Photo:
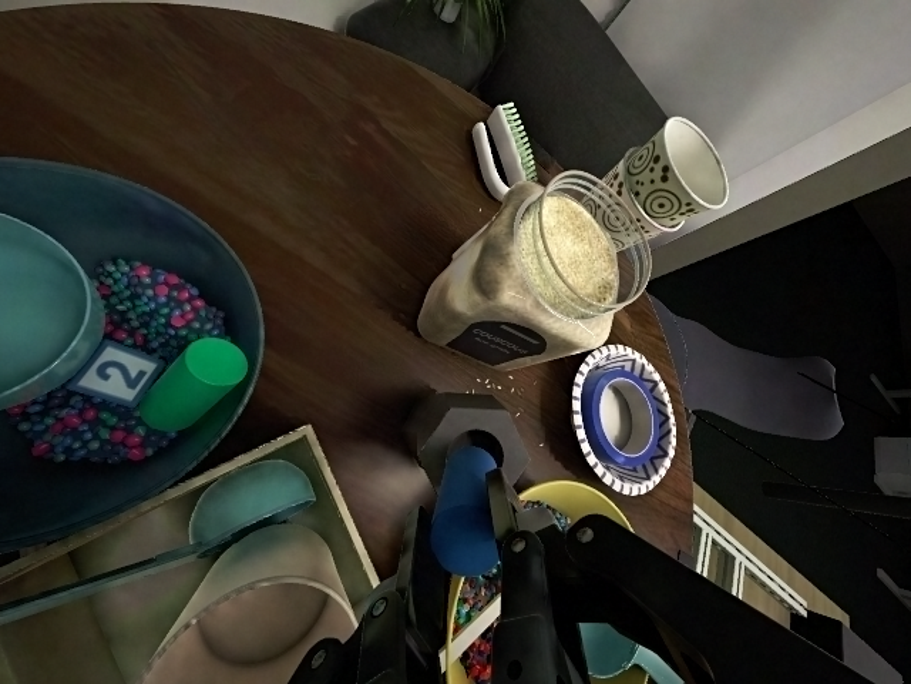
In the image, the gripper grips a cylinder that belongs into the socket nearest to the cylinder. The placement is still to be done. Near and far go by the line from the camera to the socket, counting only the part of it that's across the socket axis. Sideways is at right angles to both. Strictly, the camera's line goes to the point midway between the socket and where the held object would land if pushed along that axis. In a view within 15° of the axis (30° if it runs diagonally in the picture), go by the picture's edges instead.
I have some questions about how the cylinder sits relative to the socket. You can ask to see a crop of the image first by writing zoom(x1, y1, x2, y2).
zoom(370, 400, 540, 570)
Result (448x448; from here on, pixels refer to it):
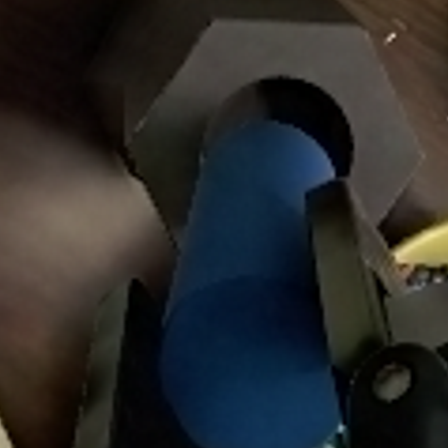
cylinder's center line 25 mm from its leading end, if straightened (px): [288, 247]
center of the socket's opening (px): [277, 152]
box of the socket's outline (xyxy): [200, 76, 353, 228]
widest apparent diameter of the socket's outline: 156 px
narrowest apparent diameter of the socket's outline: 147 px

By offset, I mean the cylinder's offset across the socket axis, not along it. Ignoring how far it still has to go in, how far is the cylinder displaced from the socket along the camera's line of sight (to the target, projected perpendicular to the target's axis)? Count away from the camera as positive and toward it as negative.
+2.7 mm

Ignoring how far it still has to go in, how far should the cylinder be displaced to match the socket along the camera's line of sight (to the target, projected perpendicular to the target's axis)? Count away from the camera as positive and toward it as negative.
-2.7 mm
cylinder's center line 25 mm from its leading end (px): [262, 248]
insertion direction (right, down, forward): [-0.11, -0.06, 0.99]
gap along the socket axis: 7.4 mm
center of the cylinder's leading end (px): [267, 187]
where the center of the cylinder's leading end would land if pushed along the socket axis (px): [262, 172]
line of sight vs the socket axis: 25 degrees

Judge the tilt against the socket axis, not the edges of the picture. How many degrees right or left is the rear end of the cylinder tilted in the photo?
10° left.
